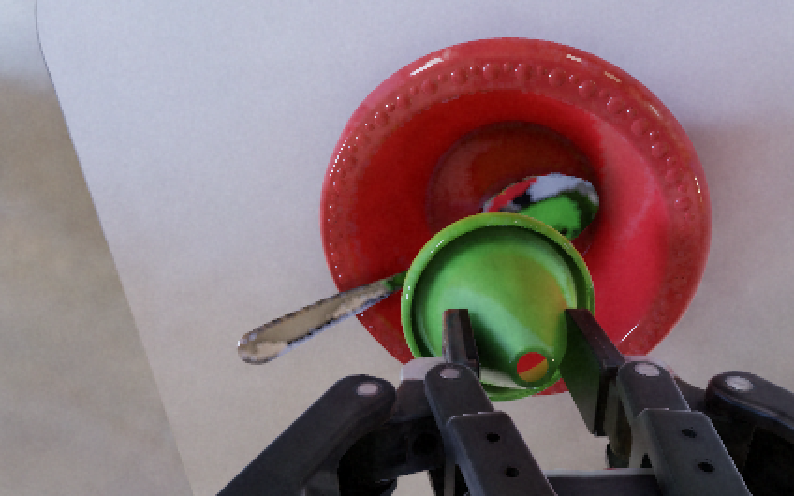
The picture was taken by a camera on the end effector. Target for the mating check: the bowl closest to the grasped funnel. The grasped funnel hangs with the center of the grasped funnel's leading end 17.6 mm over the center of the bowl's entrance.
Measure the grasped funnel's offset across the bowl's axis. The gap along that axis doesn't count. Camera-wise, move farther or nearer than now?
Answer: Nearer
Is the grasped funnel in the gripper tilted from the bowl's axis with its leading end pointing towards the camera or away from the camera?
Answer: Away
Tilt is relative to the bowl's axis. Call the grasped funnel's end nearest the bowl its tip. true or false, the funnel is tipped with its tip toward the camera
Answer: false
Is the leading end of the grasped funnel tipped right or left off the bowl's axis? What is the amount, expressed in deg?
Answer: Left, 10°
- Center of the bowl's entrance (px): (499, 259)
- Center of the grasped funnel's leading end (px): (495, 306)
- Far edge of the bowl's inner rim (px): (470, 386)
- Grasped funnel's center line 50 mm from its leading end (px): (520, 347)
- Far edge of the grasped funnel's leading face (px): (481, 393)
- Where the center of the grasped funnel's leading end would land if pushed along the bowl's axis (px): (500, 283)
